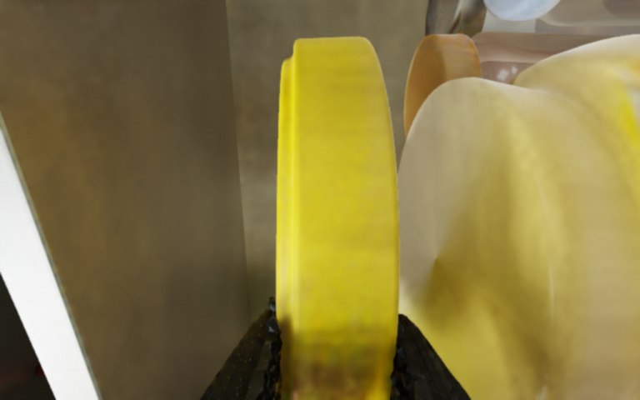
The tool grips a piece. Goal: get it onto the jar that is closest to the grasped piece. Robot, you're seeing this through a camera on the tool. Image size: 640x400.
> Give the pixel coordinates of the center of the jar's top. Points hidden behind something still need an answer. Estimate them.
(432, 261)

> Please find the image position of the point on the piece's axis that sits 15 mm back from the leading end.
(305, 235)

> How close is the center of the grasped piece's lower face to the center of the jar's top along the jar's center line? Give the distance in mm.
24.7 mm

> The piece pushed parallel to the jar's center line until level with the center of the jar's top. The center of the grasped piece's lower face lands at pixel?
(426, 233)

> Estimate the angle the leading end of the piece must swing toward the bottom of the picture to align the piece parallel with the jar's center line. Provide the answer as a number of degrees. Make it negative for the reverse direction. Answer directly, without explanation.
-1

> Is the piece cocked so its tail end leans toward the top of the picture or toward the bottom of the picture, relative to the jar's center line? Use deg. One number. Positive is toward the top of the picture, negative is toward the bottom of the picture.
1

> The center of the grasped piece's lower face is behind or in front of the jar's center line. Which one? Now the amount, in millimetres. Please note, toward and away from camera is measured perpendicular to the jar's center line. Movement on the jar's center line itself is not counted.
3.9 mm behind

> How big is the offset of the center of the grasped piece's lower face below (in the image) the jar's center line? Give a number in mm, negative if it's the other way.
-8.9

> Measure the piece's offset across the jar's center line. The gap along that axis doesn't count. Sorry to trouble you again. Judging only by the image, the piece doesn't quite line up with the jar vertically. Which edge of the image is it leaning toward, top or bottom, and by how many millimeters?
Top, 8.9 mm

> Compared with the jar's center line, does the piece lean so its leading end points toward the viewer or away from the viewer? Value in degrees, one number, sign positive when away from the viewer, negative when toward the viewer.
-1
